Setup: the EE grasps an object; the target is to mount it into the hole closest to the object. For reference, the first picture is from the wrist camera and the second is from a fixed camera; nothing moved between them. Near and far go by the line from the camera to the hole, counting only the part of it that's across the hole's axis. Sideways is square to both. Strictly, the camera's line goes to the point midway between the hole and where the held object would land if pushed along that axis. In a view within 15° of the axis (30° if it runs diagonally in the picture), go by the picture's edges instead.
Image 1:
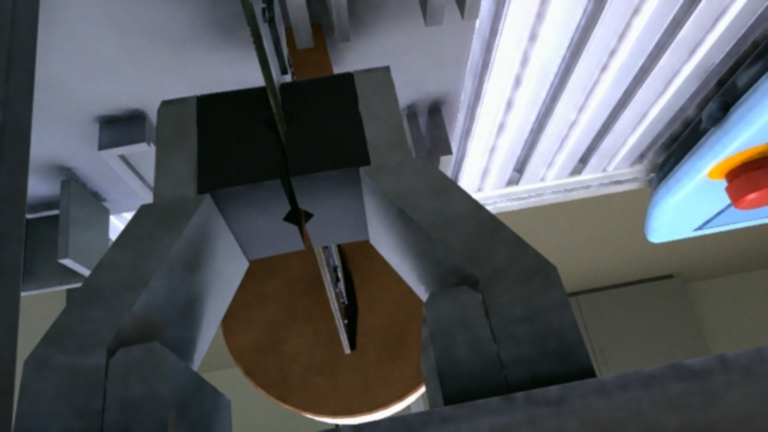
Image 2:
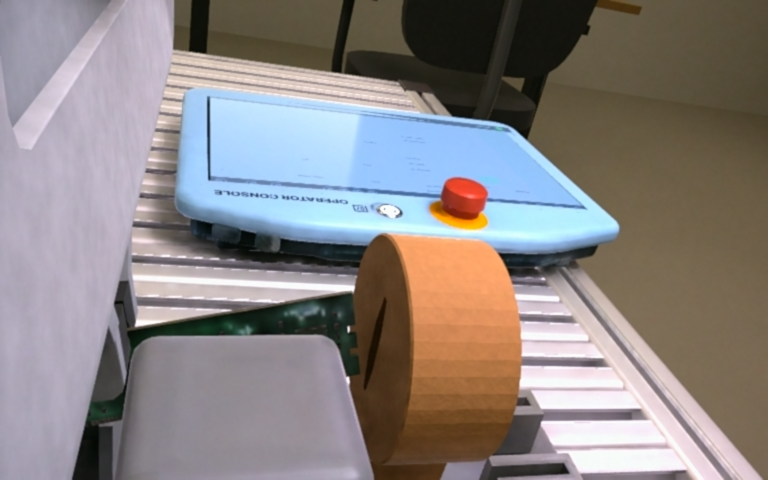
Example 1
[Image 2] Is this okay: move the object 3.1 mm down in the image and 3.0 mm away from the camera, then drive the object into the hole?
No. Swing the object's back end 12° up in the image and 9° towards the camera, pivoting on its leading end. Then make that move, and push it straight in.
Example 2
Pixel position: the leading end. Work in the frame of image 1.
(340, 297)
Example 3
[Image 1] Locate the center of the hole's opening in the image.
(341, 287)
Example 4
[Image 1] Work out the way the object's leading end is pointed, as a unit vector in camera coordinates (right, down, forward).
[0.07, 0.60, 0.80]
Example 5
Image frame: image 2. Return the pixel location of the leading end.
(356, 333)
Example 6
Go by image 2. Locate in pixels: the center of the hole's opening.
(374, 345)
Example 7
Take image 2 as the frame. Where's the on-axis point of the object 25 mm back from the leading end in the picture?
(265, 350)
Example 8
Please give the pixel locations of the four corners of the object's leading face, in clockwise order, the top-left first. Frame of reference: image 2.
(351, 289), (352, 292), (360, 374), (359, 371)
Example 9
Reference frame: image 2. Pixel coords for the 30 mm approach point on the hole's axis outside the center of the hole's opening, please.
(267, 343)
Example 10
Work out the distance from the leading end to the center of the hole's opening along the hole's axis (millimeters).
6.1
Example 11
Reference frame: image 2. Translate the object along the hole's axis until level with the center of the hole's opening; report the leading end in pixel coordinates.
(377, 334)
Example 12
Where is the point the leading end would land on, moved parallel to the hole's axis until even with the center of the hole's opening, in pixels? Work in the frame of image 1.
(342, 303)
